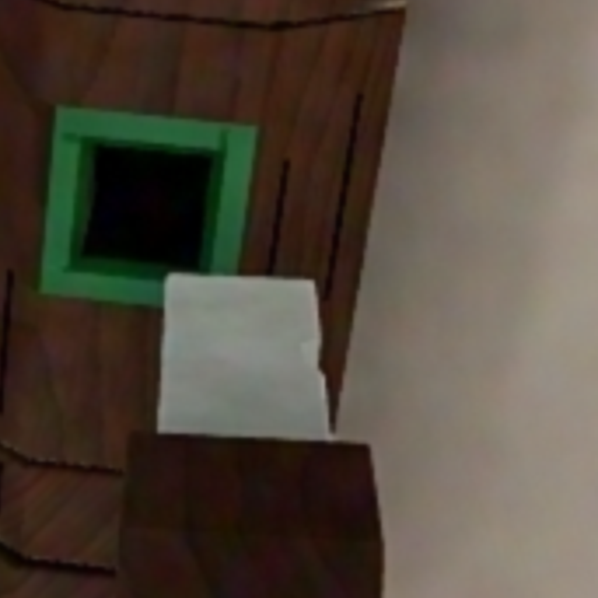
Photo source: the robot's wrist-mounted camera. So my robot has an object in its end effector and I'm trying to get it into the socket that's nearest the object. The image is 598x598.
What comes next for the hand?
Tilt the object's back end 4.7° toward the camera, pivoting on its leading end. Roll it 3.7° clockwise, as seen from its back end. Move the object 9 mm left and 5 mm away from the camera. Then guide it straight in.
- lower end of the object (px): (235, 322)
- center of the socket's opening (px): (145, 212)
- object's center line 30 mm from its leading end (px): (238, 515)
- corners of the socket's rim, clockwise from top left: (85, 140), (220, 155), (203, 281), (72, 267)
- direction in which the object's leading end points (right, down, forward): [0.11, -0.51, 0.85]
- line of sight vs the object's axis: 27.0°
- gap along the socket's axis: 41 mm
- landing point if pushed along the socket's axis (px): (237, 172)
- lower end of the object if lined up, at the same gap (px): (122, 368)
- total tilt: 4.8°
